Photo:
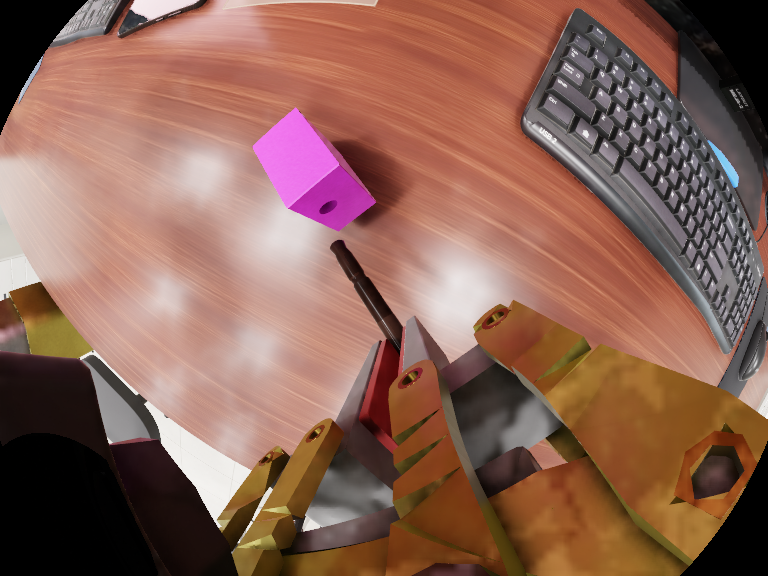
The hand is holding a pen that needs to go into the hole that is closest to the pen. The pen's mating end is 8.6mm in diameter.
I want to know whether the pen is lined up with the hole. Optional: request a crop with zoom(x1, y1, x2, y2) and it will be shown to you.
zoom(270, 170, 390, 290)
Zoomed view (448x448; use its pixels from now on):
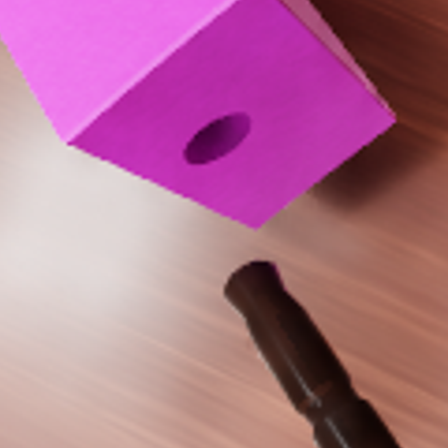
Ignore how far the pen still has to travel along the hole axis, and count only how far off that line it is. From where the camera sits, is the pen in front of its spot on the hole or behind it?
behind
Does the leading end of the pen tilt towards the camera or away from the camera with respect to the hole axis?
Away
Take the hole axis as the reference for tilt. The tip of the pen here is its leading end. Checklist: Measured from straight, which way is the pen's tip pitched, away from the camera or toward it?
The tip is pitched 8° away from the camera.
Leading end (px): [247, 277]
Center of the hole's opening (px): [218, 139]
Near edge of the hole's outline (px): [208, 123]
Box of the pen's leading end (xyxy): [219, 255, 274, 297]
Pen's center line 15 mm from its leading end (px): [304, 364]
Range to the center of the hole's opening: 14.2 cm
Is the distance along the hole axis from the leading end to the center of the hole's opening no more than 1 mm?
No
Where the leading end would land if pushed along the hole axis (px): [186, 182]
